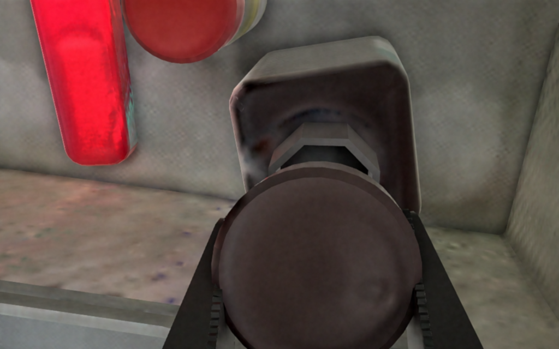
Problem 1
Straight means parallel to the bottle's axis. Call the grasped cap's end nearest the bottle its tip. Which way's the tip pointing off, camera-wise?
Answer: Away from the camera.
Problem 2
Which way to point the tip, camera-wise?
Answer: Toward the camera.
